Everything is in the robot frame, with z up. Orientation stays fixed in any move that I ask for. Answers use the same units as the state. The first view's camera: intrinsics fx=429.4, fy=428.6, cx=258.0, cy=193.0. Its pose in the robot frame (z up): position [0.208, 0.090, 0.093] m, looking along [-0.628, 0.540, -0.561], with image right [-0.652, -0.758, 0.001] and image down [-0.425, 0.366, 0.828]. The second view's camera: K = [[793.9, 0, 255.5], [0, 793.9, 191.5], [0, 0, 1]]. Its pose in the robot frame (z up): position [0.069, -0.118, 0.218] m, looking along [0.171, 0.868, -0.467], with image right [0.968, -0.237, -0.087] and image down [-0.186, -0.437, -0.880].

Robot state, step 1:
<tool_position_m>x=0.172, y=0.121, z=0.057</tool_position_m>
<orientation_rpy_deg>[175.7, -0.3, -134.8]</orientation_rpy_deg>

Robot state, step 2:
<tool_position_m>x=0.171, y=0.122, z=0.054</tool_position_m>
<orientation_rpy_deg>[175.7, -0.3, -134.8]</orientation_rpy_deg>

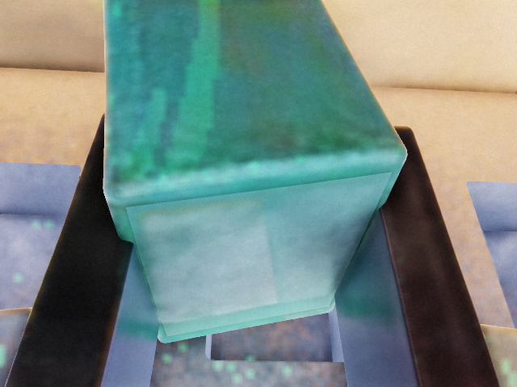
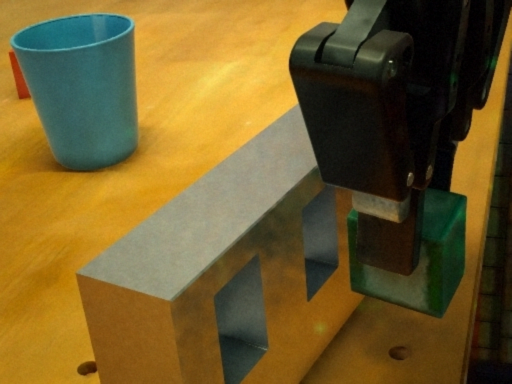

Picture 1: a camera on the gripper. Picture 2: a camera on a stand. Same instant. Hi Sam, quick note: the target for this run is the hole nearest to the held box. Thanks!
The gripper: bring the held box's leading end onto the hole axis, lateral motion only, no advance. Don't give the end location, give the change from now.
x=-0.008, y=-0.008, z=0.000

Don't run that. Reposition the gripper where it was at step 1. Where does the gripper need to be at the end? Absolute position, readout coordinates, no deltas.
x=0.172, y=0.121, z=0.057

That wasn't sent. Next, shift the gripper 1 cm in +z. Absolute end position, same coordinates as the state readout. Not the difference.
x=0.171, y=0.122, z=0.064

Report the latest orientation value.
[175.7, -0.3, -134.8]
